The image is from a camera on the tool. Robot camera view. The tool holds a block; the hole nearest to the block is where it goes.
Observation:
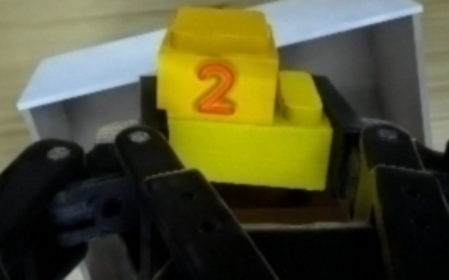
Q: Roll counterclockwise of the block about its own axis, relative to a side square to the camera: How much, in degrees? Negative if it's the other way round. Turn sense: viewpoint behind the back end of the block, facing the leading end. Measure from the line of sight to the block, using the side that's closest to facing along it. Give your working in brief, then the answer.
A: Across its leading end, its midline runs from (162, 148) to (316, 160)
Square to the camera, that would run from (162, 146) to (316, 163)
So it's rolled about 3° counterclockwise
So: +3

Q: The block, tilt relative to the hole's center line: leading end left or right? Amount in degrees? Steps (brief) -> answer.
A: Leading end at (238, 154)
30 mm back along its center line: (245, 64)
If it were straight, that would be at (244, 64)
The difference has a component of 0.4 px right
At about 3.45 px/mm, that's 0.4 / 3.45 = 0.1 mm
Its back end leans asin(0.1 / 30) = 0° that way
So: 0°

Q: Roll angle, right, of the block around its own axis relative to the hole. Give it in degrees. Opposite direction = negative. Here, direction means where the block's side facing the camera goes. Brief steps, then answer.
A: Across its leading end, its midline runs from (162, 148) to (316, 160)
Matched to the hole, that would run from (161, 155) to (313, 153)
So it's rolled about 10° left
So: -10

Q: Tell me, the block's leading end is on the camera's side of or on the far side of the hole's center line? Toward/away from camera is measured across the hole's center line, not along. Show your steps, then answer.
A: Leading end at (238, 154), hole at (255, 178)
Gap along the axis ≈ 19.4 mm
Pushed straight in, it lands at (234, 208)
Its miss has a component of 31.8 px towards the camera
Scale that way ≈ 1.71 px/mm
Offset = 31.8 / 1.71 = 18.6 mm
So: Camera's side

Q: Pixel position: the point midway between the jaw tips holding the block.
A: (232, 99)

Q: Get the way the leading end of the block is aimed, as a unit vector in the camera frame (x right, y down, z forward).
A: [-0.03, 0.95, 0.31]
